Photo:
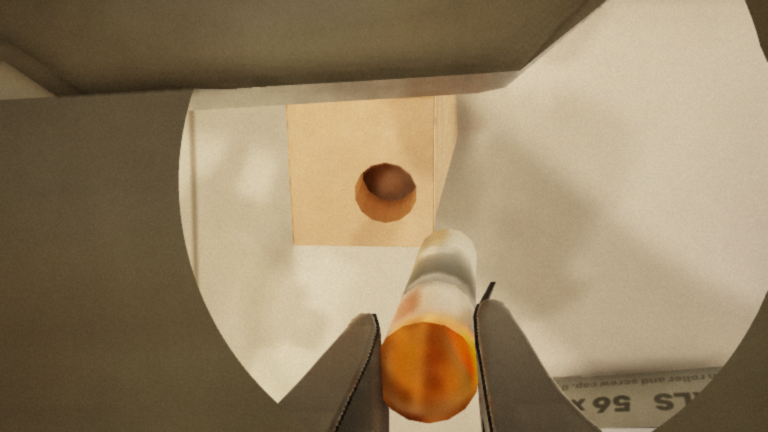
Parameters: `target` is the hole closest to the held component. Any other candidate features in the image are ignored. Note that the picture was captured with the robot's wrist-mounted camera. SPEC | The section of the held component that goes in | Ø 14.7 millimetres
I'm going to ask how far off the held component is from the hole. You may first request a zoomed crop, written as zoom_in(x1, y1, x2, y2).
zoom_in(270, 102, 600, 432)
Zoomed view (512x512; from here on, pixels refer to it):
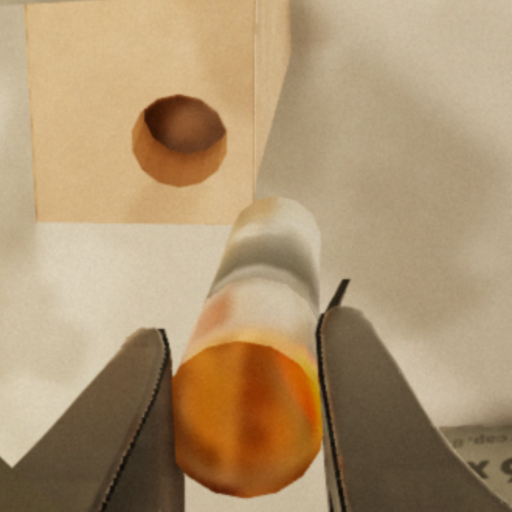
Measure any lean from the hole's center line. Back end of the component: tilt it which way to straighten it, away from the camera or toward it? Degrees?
Away from the camera, 8°
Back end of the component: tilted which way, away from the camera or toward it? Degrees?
Toward the camera, 8°
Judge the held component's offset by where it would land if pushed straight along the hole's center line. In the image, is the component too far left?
No
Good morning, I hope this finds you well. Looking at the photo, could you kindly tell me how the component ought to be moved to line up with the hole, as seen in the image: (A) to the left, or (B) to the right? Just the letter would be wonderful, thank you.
A
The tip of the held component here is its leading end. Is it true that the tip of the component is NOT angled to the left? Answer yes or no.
yes
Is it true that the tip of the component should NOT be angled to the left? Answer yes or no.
no
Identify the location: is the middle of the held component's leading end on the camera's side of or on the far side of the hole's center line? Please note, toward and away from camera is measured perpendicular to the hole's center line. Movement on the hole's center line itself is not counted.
far side
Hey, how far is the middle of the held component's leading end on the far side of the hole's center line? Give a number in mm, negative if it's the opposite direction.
5
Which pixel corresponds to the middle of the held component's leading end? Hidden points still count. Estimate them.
(275,239)
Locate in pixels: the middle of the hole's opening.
(179,141)
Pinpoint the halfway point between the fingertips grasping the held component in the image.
(249,363)
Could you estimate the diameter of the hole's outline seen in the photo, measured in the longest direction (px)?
97 px
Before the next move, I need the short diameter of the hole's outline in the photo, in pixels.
91 px
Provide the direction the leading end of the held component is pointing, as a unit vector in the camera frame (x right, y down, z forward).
[0.12, -0.17, 0.98]
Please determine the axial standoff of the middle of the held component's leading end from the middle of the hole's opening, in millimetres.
32 mm
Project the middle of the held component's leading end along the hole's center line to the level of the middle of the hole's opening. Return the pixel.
(275,178)
